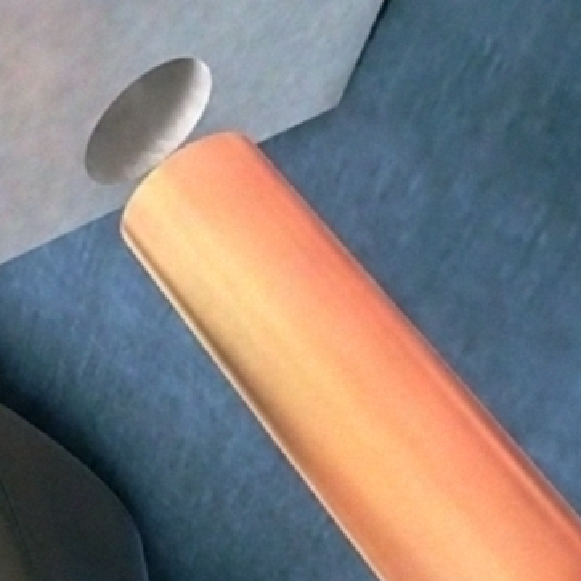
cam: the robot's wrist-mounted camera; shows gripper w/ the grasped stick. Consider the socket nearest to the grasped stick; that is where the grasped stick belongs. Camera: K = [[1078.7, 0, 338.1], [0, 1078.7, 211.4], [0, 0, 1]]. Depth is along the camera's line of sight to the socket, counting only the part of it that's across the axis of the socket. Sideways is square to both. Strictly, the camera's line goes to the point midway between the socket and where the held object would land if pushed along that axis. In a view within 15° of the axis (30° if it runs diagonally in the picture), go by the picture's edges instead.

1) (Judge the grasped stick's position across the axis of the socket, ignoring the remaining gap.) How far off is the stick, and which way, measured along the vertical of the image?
3 mm toward the bottom
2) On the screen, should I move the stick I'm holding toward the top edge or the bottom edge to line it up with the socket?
top
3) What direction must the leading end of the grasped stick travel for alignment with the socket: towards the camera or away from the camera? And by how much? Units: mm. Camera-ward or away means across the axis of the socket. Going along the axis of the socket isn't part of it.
Away, 3 mm
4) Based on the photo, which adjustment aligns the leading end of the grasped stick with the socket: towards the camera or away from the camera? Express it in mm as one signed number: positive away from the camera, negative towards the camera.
3
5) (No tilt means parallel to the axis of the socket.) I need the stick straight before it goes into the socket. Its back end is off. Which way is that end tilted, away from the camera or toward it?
Toward the camera.
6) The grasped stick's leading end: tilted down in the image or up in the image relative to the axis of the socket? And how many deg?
Up, 5.9 degrees
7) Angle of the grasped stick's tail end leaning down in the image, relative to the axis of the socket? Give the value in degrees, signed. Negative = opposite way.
5.9
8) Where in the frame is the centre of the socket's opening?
(150, 122)
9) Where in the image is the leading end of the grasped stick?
(187, 188)
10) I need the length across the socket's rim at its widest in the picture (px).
161 px
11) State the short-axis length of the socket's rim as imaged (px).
78 px
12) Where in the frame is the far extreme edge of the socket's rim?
(175, 148)
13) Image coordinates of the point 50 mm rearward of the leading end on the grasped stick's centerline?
(395, 445)
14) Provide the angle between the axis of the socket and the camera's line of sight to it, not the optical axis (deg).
61.5 degrees
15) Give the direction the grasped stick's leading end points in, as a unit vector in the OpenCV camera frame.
[-0.61, -0.70, 0.36]
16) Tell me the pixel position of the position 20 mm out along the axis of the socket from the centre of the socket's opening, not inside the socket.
(234, 203)
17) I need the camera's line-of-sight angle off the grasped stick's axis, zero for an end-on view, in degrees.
63.1 degrees
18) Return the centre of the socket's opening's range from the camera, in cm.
17.5 cm
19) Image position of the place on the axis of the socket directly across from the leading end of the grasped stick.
(208, 179)
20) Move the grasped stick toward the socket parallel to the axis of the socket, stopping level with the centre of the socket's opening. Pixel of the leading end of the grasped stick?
(128, 131)
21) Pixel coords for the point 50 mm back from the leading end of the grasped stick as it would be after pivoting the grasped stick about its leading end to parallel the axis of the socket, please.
(424, 420)
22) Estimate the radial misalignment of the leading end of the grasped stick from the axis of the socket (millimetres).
5 mm
